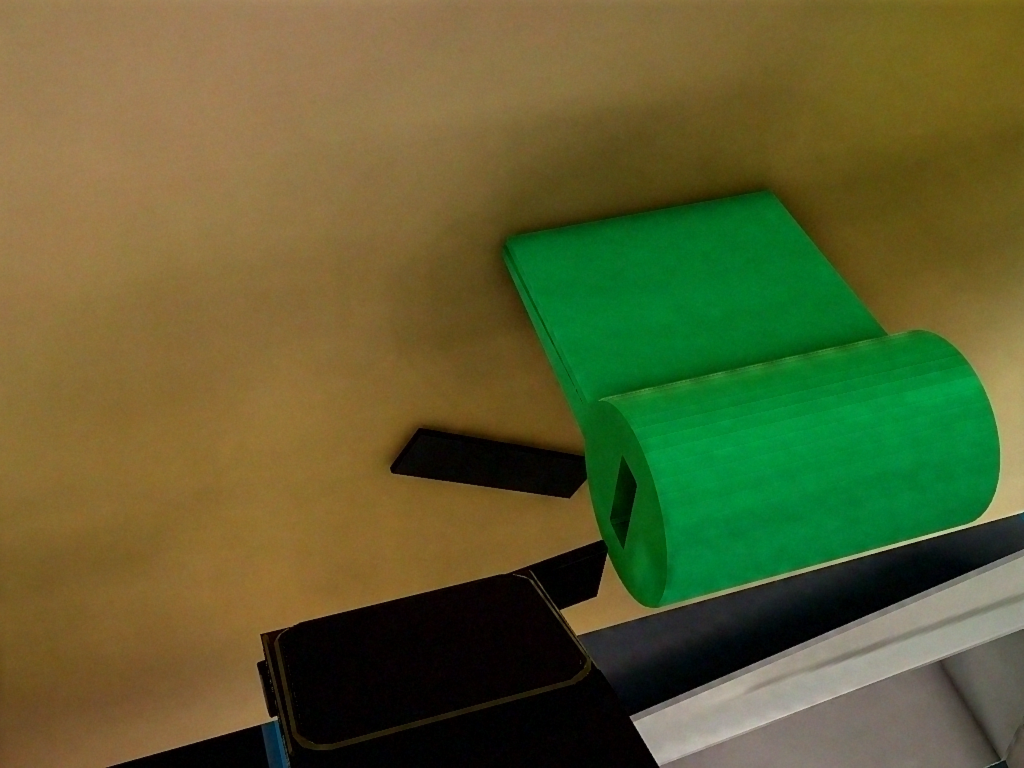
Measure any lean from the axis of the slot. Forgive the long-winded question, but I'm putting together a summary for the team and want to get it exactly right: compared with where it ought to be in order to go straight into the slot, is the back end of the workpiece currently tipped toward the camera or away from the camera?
Toward
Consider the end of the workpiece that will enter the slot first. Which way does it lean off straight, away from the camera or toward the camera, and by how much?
Away from the camera, 3°
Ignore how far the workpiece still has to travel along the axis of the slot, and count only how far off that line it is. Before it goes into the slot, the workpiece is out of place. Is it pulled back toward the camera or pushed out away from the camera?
Pulled back
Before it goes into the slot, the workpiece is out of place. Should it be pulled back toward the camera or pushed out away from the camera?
Pushed out
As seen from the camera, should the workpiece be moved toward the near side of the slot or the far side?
far
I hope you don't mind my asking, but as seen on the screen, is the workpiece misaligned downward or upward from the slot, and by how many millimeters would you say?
Downward, 6.4 mm
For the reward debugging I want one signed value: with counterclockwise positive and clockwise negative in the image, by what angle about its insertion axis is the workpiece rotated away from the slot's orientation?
-2°
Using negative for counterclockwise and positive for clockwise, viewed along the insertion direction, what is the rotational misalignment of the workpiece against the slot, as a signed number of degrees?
+2°
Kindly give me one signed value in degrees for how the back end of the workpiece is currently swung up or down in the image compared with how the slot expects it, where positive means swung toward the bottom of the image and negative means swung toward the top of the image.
+5°
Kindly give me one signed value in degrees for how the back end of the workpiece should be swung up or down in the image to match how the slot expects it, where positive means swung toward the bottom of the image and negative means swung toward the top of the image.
-5°
